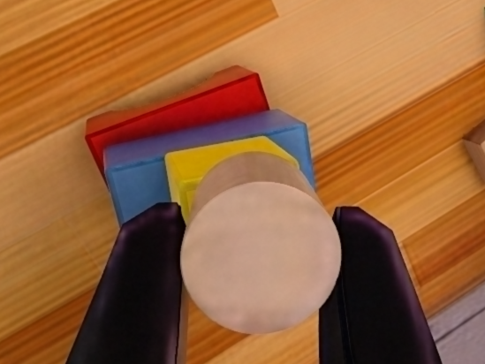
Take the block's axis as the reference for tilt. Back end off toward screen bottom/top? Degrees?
Toward screen top, 5°
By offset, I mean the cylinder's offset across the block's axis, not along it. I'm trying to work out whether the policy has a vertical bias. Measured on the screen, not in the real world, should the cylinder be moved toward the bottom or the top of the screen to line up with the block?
Bottom
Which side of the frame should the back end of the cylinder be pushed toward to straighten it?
Right
